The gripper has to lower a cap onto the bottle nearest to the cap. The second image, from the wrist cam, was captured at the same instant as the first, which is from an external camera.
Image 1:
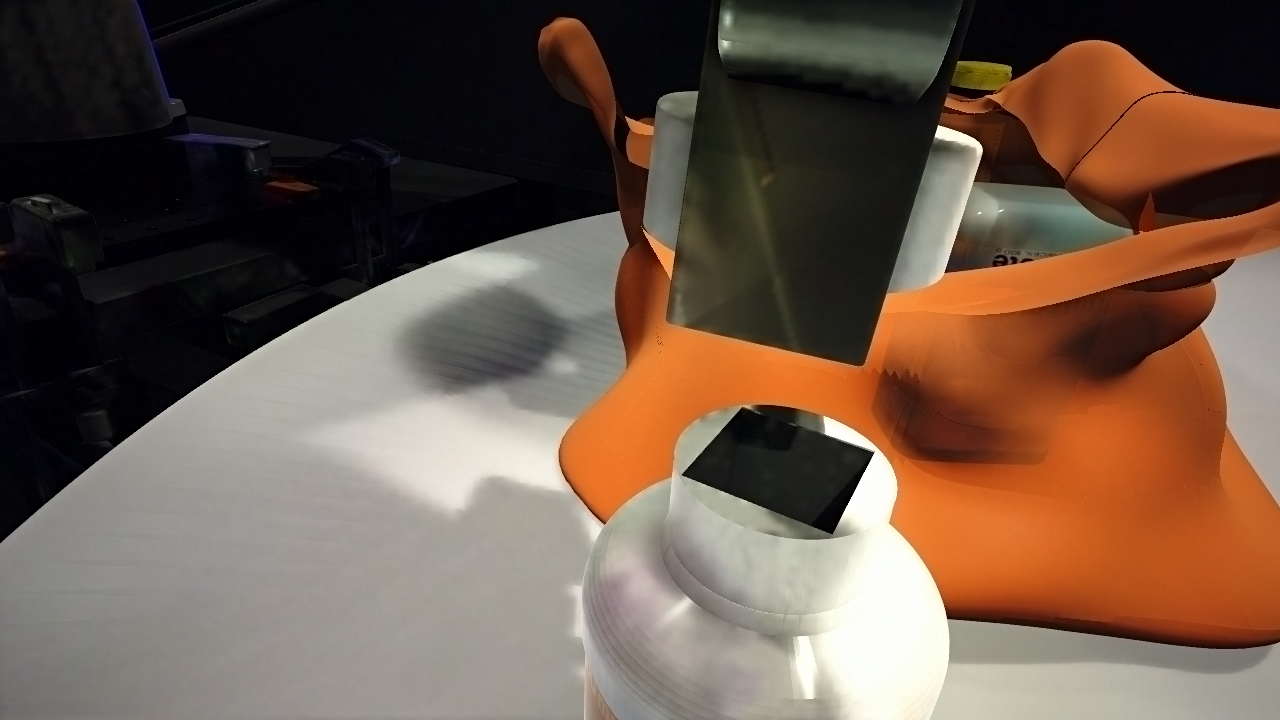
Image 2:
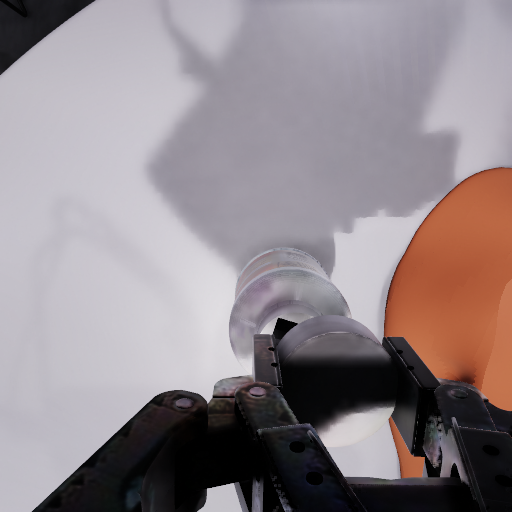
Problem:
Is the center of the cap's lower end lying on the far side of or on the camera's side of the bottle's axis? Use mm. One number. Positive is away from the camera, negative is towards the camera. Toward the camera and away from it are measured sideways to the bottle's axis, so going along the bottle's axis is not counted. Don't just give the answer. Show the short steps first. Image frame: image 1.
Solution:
Image 1: leading end at (790, 237), bottle at (783, 463)
Image 2: leading end at (328, 369), bottle at (294, 349)
Let g be the gap along the axis, d the offset away from image 1's camera, and s the offset to the right in image 1
s ≈ -4.1 mm
In image 1 it looks 29.3 mm out along the axis: 0.82 g + 0.58 d + 0.01 s = 29.3
In image 2 it looks 9.6 mm across the axis (right is positive): 0.97 d - 0.24 s = 9.6
Solving: g = 29.5 mm, d = 8.9 mm
Final answer: +8.9
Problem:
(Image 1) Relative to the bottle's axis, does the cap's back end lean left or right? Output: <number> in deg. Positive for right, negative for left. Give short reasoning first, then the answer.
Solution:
Leading end at (790, 237)
10 mm back along its center line: (806, 161)
If it were straight, that would be at (801, 161)
The difference has a component of 4.2 px right
At about 8.09 px/mm, that's 4.2 / 8.09 = 0.5 mm
Its back end leans asin(0.5 / 10) = 3° that way, so its leading end points left
Final answer: +3
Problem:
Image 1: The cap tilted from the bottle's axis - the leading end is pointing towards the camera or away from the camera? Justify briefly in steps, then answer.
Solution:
Leading end at (790, 237)
10 mm back along its center line: (806, 161)
If it were straight, that would be at (801, 161)
The difference has a component of 0.8 px away from the camera
At about 1.76 px/mm, that's 0.8 / 1.76 = 0.5 mm
Its back end leans asin(0.5 / 10) = 3° that way, so its leading end points towards the camera
Final answer: towards
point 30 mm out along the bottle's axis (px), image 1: (819, 261)
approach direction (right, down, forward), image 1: [-0.05, 0.88, 0.48]
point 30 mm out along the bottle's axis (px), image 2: (301, 381)
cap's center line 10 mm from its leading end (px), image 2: (333, 383)
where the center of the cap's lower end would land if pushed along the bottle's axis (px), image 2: (317, 340)
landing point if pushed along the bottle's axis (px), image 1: (760, 424)
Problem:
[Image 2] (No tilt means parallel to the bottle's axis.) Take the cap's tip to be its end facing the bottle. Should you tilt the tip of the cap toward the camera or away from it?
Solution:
away
